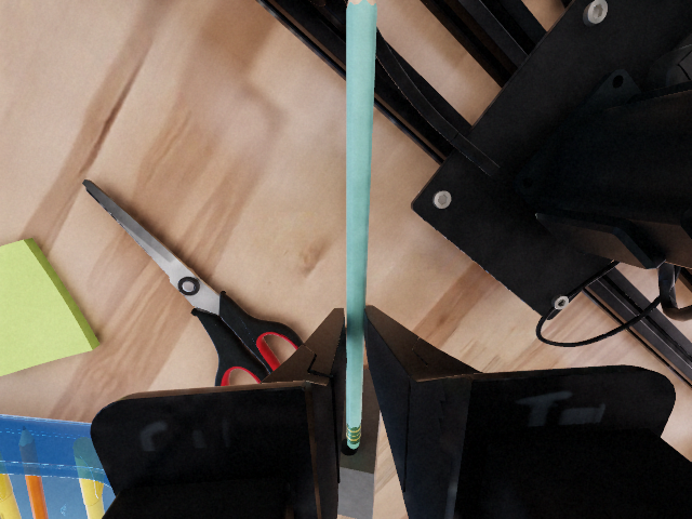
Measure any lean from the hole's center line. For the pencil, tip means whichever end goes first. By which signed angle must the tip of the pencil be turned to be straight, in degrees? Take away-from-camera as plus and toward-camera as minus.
-9°
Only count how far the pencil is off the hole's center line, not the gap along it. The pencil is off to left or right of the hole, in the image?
Right
